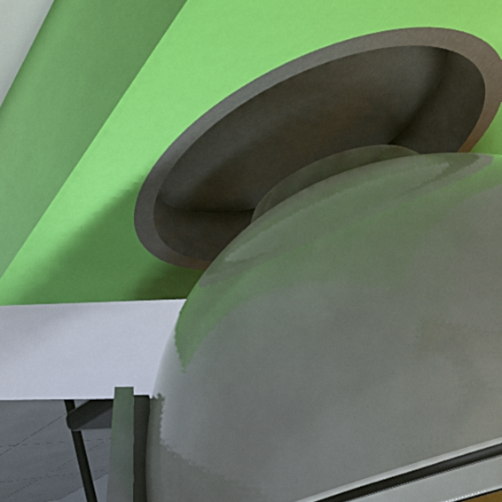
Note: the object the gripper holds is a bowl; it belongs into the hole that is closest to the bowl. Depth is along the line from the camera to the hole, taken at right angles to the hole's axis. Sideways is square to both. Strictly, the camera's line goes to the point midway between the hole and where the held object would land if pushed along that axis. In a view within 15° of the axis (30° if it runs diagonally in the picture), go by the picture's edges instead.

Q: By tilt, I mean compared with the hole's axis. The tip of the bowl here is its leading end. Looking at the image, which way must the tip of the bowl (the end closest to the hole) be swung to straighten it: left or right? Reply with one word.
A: left
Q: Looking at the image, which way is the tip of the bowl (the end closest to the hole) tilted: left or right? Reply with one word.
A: right
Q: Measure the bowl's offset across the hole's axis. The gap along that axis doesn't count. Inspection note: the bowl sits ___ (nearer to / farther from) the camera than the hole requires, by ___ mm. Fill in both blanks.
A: Farther from, 8.8 mm
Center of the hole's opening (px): (318, 173)
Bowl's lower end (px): (336, 198)
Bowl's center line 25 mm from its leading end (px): (379, 299)
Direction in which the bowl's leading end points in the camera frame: [-0.23, -0.83, 0.50]
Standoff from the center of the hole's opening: 3.3 mm
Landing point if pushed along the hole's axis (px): (330, 186)
